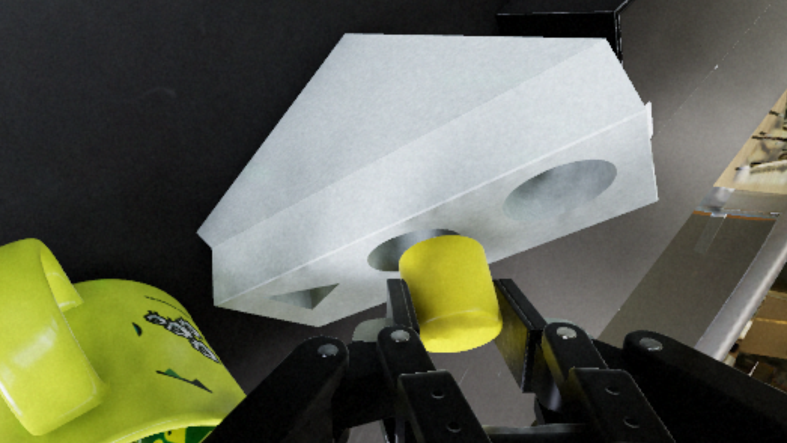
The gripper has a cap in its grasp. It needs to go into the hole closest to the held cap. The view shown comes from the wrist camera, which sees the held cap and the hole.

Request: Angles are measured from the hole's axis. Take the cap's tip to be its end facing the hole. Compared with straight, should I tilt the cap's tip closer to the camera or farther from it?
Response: Closer to the camera.
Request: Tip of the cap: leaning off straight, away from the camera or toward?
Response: Away
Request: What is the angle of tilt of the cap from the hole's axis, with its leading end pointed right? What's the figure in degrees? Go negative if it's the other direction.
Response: 3.4
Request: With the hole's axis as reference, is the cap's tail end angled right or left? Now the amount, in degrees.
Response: 3.4 degrees left
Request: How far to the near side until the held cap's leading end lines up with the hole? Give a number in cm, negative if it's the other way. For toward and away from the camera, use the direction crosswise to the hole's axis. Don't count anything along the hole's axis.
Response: 0.4
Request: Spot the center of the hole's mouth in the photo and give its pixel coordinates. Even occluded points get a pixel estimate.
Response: (415, 252)
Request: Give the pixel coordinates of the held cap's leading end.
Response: (441, 260)
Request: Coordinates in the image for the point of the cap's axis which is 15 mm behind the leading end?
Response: (448, 296)
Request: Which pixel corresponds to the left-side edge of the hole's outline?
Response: (368, 263)
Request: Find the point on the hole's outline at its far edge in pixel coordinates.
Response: (420, 268)
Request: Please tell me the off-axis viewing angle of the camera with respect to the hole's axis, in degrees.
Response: 67.6
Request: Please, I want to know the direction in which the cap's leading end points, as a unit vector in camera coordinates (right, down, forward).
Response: [-0.07, -0.80, 0.60]
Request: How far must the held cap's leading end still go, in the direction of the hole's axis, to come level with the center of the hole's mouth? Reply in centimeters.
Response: 0.4 cm
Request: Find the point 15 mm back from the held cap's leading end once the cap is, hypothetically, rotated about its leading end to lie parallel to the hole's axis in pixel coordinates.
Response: (451, 299)
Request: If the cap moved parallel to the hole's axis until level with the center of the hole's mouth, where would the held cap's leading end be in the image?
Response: (438, 250)
